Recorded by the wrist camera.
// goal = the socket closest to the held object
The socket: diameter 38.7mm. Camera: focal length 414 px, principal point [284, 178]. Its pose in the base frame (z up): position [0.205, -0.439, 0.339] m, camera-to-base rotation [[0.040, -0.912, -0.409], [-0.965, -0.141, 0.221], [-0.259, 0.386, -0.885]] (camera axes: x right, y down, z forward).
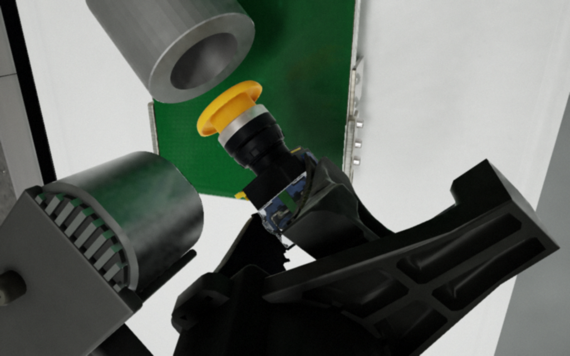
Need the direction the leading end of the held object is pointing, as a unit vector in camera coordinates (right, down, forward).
[-0.62, -0.78, 0.07]
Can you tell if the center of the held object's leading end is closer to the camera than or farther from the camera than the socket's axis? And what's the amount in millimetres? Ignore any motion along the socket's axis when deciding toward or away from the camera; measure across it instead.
farther, 2.7 mm
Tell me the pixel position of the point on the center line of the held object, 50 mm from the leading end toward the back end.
[288, 182]
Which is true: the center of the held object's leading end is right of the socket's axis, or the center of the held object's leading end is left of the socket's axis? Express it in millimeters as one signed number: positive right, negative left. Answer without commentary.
-4.1
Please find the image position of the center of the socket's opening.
[205, 62]
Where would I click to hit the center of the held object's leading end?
[224, 102]
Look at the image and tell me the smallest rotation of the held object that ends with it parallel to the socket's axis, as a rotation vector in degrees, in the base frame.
[-3, 3, 0]
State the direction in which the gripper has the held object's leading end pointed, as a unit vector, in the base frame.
[0.66, 0.72, -0.20]
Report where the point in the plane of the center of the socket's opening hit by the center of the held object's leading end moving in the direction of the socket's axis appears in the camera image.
[199, 69]
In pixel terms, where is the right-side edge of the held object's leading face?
[253, 80]
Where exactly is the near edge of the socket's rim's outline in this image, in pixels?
[192, 45]
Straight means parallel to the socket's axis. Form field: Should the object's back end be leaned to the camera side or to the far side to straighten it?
The back end should be leaned 4° to the camera side.
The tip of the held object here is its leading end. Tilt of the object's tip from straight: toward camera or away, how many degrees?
Toward, 4°
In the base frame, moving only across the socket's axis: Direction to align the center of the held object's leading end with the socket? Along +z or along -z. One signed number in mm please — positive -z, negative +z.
-0.5
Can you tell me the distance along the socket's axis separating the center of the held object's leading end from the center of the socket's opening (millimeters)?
21.4 mm
